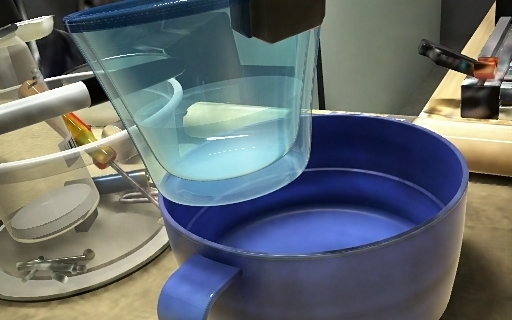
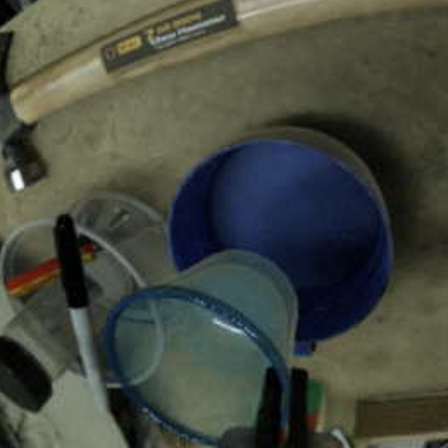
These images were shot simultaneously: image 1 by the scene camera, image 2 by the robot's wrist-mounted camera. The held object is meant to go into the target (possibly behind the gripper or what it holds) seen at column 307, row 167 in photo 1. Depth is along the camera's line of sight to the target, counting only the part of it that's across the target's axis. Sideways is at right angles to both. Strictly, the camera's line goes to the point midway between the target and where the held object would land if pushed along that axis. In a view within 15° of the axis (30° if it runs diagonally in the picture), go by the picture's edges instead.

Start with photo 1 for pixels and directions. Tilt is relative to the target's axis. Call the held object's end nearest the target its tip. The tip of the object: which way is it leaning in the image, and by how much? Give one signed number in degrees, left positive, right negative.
-3°
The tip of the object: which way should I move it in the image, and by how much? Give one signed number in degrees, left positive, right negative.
3°
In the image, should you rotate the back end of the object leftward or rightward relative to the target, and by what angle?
Rightward, 3°
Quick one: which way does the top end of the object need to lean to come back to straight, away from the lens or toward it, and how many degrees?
Toward the lens, 5°
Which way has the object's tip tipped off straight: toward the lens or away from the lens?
Toward the lens, by 5°.
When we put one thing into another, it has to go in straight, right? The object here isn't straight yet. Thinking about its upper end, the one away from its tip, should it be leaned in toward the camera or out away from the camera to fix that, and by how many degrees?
In toward the camera, 5 degrees.
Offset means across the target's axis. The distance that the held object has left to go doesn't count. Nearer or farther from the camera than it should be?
nearer
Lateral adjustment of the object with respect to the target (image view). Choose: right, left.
Right
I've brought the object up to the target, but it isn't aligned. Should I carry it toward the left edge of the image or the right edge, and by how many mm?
The right edge, 26 mm
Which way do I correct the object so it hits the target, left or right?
right
